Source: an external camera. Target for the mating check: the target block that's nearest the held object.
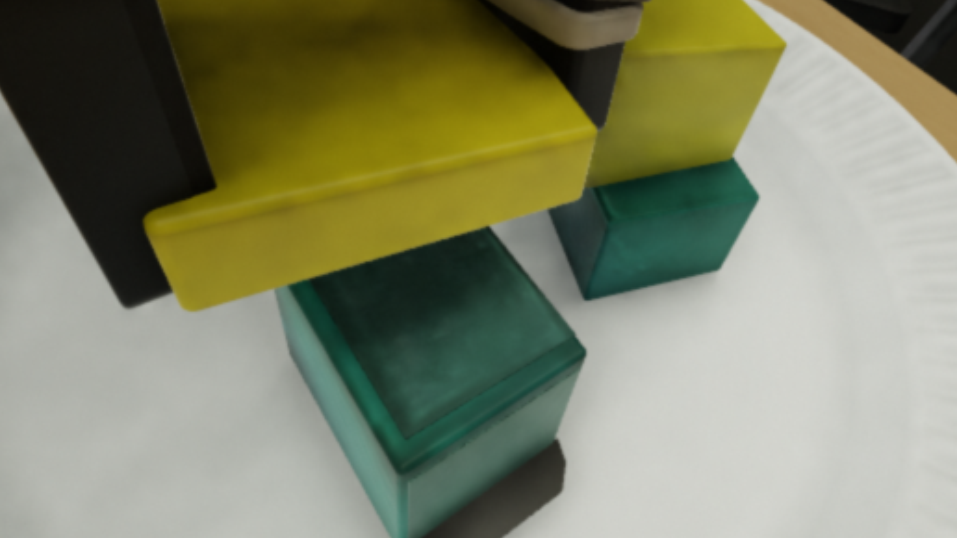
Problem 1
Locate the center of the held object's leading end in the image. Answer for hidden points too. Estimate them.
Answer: (362, 130)

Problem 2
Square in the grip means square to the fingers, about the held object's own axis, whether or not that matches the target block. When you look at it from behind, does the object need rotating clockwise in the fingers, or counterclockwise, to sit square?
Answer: counterclockwise

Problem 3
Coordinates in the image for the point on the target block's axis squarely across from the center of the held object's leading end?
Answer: (432, 148)

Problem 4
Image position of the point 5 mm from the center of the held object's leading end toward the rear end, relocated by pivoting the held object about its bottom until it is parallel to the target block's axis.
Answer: (359, 88)

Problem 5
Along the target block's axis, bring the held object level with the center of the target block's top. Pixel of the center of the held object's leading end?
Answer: (372, 280)

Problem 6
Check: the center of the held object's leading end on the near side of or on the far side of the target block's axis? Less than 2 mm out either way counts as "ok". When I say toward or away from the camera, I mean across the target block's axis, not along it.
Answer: Far side

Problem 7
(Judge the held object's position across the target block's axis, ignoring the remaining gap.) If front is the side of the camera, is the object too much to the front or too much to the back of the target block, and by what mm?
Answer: Too much to the back, 2.5 mm.

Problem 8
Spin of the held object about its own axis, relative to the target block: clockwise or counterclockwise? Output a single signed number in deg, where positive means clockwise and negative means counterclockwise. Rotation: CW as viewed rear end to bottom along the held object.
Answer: 8

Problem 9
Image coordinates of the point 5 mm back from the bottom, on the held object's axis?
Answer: (358, 88)

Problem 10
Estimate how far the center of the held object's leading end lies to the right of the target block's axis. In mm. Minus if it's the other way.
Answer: -6.1

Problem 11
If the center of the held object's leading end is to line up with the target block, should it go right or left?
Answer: Right

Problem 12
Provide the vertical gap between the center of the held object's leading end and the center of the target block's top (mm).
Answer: 24.5 mm

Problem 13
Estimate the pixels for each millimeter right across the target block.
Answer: 8.8

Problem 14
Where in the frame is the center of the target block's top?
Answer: (427, 292)
